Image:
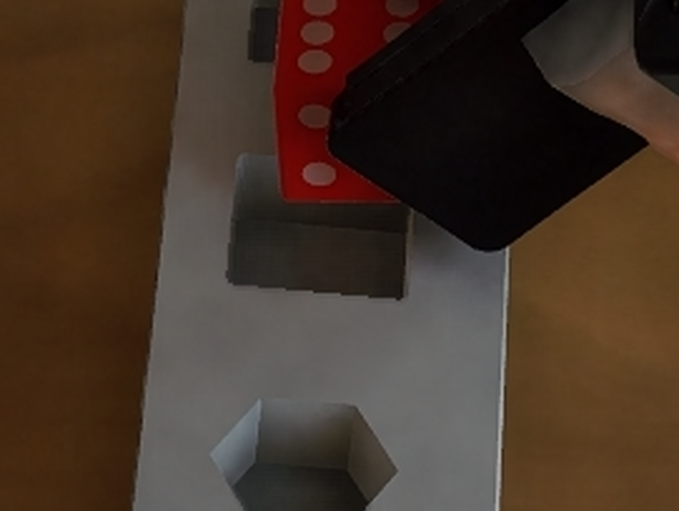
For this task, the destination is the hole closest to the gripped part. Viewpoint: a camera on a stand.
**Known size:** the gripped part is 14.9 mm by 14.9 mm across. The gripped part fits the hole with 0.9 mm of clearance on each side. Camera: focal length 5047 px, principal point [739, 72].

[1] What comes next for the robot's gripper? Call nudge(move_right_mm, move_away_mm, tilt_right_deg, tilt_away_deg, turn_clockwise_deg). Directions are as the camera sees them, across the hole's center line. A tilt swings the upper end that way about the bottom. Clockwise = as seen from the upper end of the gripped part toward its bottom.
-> nudge(-3.1, -7.1, 7, 0, 0)
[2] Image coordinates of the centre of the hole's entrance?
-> [322, 225]
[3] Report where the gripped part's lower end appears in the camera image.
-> [365, 148]
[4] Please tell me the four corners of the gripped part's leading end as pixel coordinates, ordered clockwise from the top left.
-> [290, 91], [448, 92], [441, 206], [279, 204]
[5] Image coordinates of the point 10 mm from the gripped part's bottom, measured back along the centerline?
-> [361, 71]
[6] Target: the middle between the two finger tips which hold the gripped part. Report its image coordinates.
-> [409, 107]
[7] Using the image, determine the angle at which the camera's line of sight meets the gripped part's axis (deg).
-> 45°
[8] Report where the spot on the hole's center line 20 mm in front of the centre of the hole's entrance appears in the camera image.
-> [340, 73]
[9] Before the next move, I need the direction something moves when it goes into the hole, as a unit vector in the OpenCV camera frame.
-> [-0.14, 0.70, 0.70]
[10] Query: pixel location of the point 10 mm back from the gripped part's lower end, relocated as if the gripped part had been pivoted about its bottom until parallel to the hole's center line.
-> [374, 72]
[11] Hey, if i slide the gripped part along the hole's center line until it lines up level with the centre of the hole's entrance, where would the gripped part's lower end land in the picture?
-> [362, 174]
